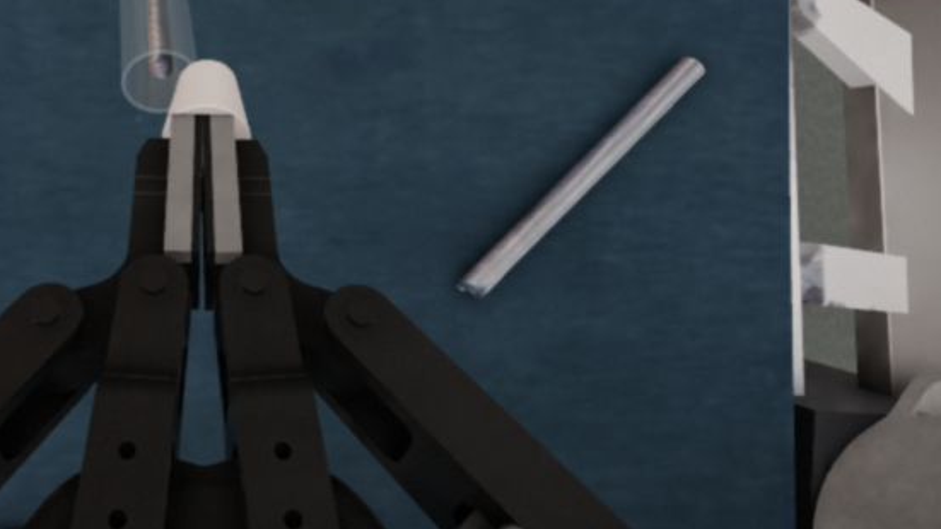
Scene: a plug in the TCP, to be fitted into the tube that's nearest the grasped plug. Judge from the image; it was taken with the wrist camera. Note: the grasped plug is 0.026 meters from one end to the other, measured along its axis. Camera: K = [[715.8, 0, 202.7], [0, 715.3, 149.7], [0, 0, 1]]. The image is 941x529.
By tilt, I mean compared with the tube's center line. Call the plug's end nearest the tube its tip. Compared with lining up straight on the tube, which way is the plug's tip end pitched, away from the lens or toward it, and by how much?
Away from the lens, 6.0°
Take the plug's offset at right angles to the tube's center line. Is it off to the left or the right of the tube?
right
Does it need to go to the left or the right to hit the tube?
left
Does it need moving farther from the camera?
Yes.
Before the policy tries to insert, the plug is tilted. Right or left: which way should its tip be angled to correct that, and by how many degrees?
Left, 6.1 degrees
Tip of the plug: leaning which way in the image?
Right
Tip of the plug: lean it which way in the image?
Left
